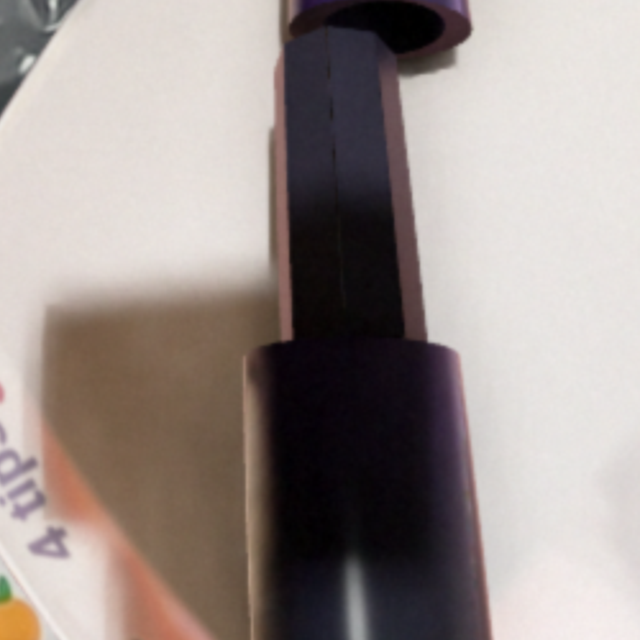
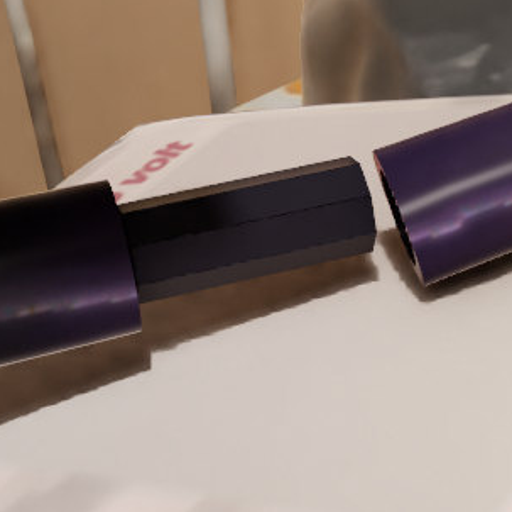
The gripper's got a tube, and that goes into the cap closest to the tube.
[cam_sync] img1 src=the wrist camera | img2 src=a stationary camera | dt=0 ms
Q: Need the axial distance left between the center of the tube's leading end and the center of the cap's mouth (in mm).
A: 3.9

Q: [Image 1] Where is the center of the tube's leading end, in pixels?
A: (334, 63)

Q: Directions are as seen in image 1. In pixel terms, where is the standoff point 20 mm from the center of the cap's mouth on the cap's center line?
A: (392, 200)

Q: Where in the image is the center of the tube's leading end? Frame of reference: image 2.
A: (361, 203)

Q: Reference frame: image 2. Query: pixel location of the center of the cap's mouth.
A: (398, 217)

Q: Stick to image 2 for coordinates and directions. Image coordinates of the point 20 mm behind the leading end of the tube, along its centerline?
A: (222, 233)

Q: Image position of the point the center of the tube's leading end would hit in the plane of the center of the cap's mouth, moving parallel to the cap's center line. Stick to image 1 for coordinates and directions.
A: (333, 33)

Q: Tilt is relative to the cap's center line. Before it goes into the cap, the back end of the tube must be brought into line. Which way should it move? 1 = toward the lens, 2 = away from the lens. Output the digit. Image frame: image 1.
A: 2

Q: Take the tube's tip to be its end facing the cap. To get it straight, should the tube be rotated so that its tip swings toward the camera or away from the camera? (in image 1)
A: Toward the camera

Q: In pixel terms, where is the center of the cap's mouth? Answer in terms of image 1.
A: (381, 29)

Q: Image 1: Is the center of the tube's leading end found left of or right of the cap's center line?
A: left

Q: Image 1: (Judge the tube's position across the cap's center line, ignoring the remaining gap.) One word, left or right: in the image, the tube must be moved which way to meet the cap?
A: right

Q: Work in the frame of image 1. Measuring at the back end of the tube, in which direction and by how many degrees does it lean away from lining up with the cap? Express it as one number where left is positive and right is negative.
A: -2°

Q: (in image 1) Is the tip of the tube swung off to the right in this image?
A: No.

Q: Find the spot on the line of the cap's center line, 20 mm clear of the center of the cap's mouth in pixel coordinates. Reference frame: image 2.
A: (261, 267)

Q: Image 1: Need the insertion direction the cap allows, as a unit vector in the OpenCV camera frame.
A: [-0.05, -0.97, 0.23]

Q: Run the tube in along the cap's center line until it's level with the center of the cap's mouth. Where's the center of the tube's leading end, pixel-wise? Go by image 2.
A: (387, 194)

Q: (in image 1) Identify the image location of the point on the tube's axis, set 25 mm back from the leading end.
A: (348, 273)
